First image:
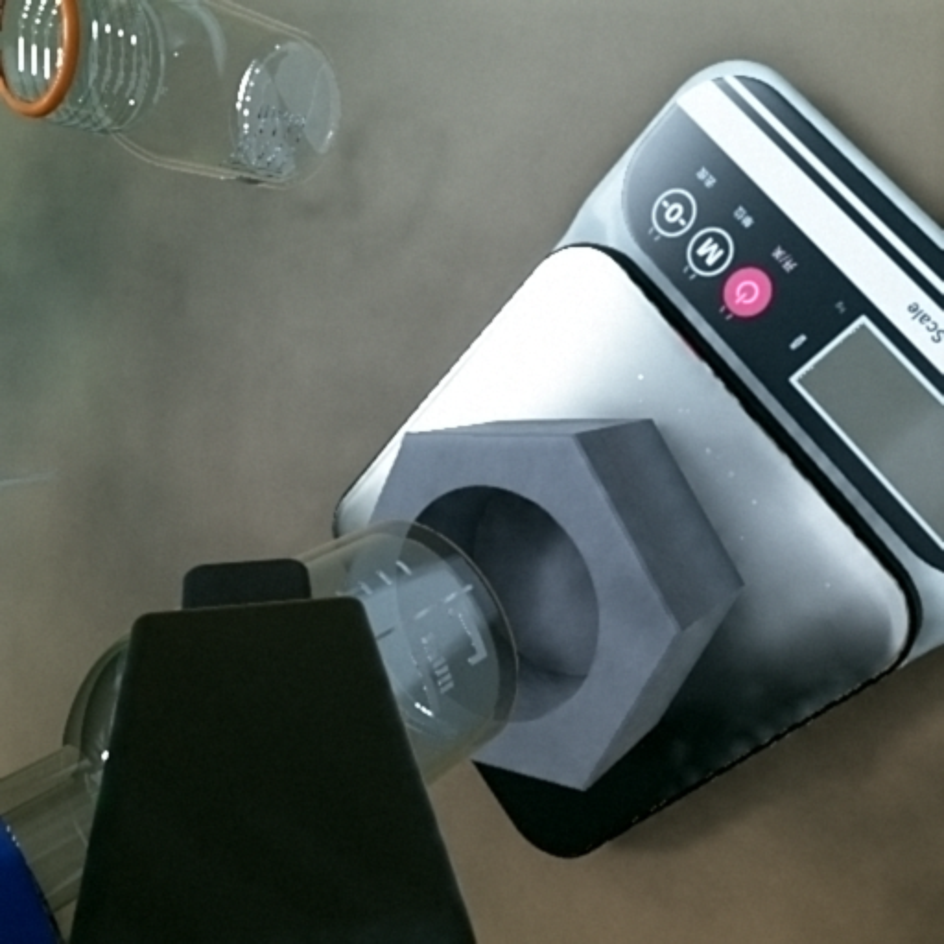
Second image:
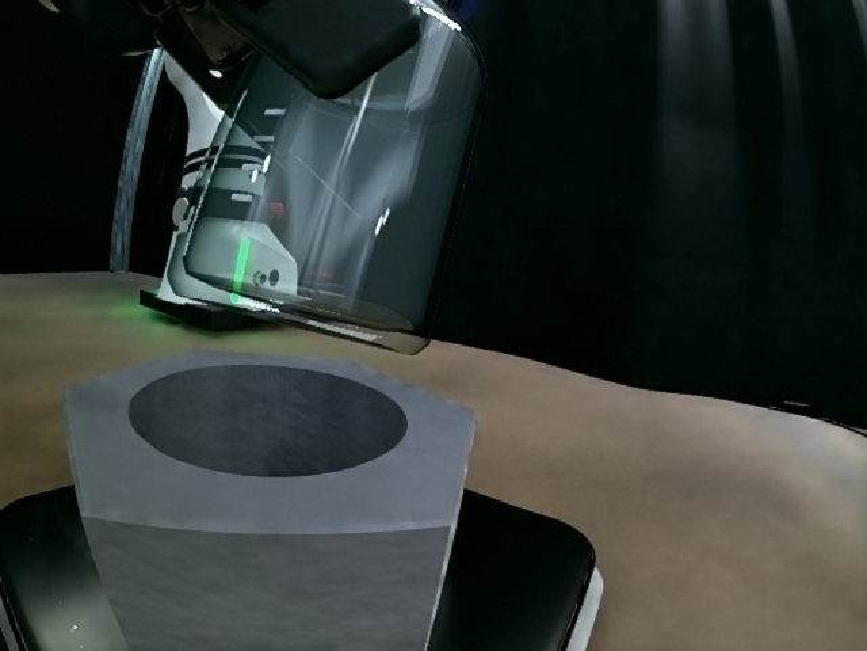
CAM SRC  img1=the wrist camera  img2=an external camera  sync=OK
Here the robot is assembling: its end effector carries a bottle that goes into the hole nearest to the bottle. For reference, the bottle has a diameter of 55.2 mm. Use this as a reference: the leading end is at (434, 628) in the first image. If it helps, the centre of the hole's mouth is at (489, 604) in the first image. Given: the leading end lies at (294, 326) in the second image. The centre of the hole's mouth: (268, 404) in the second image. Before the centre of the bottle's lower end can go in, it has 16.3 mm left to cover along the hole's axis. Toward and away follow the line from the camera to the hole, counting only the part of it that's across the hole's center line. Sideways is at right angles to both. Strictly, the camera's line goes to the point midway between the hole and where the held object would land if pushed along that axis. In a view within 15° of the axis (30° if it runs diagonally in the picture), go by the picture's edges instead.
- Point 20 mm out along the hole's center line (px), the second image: (273, 307)
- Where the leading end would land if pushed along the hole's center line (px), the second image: (289, 402)
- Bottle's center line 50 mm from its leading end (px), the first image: (245, 737)
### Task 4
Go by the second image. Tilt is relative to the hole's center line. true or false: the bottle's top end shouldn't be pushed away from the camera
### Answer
true
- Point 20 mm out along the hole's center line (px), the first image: (439, 627)
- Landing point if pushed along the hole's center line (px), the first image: (474, 609)
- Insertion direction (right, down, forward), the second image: [-0.14, 0.98, 0.15]
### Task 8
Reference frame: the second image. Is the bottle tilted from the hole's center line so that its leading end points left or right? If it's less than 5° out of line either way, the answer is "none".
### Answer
Left
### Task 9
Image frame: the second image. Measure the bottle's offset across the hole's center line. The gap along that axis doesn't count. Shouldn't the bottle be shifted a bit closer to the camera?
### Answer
Yes
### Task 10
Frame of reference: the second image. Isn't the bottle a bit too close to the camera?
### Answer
No
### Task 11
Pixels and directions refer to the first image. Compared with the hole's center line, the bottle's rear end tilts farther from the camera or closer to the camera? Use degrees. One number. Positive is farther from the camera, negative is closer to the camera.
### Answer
13.2
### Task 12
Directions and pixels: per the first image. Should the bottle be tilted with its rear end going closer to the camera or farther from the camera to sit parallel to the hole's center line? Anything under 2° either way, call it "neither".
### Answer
Closer
